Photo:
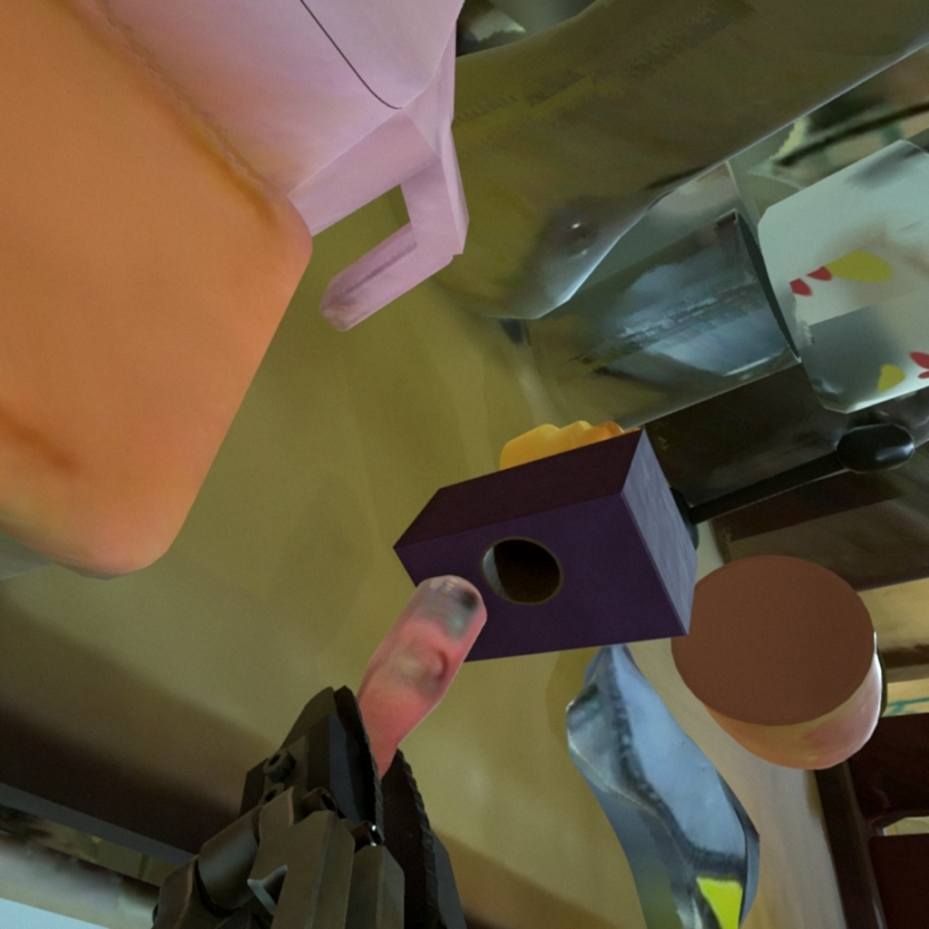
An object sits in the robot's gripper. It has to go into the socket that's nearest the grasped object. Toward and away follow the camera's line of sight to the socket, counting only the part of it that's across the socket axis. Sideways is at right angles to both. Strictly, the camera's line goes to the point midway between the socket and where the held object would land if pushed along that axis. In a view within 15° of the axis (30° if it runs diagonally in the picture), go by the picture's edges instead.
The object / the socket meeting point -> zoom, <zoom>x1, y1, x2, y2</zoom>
<zoom>270, 360, 660, 750</zoom>
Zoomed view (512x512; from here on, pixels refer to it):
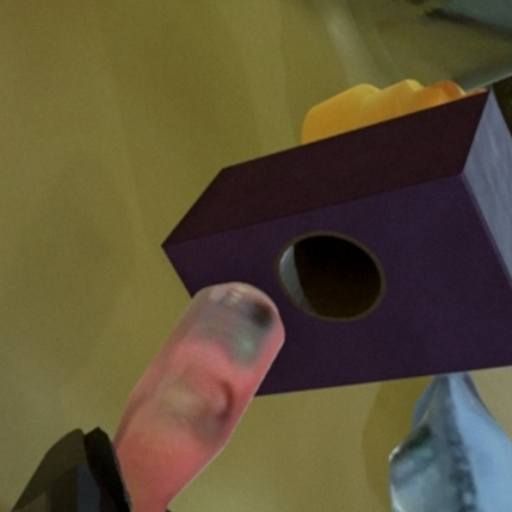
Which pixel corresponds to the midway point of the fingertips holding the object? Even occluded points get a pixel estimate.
[100, 475]
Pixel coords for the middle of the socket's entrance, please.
[330, 278]
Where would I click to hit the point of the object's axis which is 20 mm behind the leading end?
[205, 372]
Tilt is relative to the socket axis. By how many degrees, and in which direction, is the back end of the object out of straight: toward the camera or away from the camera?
9.0°, away from the camera
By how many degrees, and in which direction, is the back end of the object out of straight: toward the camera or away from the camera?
9.0°, away from the camera
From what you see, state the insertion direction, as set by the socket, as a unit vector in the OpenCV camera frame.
[0.36, -0.47, 0.81]
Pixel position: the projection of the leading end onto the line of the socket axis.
[307, 324]
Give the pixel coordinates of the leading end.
[247, 305]
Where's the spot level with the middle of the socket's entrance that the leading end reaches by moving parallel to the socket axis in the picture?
[273, 262]
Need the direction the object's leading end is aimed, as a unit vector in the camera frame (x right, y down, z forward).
[0.43, -0.57, 0.70]
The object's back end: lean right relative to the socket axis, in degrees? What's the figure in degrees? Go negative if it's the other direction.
-1.3
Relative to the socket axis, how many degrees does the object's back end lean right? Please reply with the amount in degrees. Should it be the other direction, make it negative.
-1.3
